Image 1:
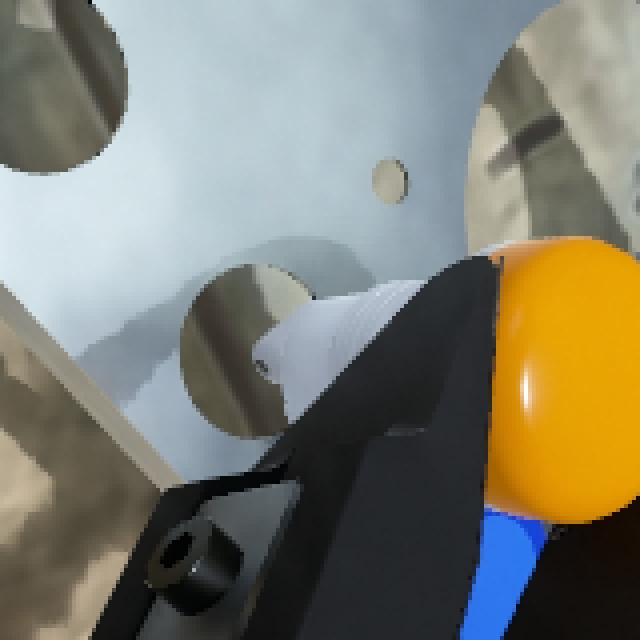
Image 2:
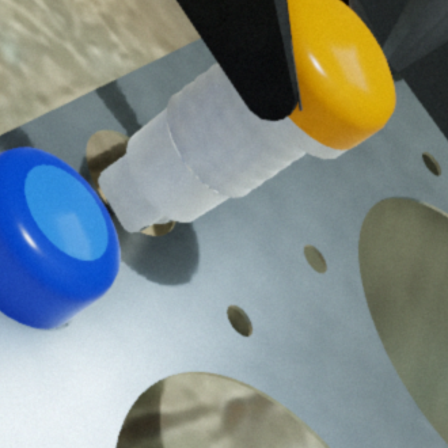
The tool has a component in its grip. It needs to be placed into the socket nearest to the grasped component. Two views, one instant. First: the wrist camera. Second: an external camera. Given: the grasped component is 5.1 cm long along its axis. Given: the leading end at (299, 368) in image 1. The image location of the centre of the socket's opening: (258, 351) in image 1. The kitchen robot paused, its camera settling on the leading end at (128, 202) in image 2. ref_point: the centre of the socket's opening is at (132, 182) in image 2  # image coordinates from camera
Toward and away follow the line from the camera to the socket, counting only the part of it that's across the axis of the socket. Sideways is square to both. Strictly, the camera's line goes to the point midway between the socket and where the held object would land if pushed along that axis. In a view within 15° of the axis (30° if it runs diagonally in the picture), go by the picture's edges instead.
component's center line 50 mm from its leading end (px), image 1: (612, 381)
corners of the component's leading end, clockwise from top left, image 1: (240, 349), (304, 297), (354, 386), (294, 439)
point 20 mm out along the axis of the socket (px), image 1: (356, 355)
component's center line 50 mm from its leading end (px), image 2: (350, 44)
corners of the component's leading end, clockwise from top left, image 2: (90, 180), (133, 168), (166, 224), (123, 238)
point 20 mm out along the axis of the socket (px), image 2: (213, 120)
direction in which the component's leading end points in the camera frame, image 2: [-0.66, 0.49, 0.57]
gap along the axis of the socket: 0.4 mm
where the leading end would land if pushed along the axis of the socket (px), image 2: (127, 203)
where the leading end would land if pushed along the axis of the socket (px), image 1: (297, 368)
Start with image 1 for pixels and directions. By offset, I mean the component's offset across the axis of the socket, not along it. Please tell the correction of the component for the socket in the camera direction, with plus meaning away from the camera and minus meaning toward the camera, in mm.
-5.8 mm
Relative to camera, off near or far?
Far
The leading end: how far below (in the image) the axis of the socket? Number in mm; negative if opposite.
+1.8
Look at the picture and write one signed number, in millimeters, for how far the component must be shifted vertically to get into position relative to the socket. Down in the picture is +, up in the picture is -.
-1.8 mm
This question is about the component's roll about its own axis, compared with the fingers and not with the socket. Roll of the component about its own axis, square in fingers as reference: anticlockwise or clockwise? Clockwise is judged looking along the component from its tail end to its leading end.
clockwise
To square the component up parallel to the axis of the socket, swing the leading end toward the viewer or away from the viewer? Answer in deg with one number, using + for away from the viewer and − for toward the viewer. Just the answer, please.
+1
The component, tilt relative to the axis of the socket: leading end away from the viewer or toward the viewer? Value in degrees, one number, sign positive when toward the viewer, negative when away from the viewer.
+1
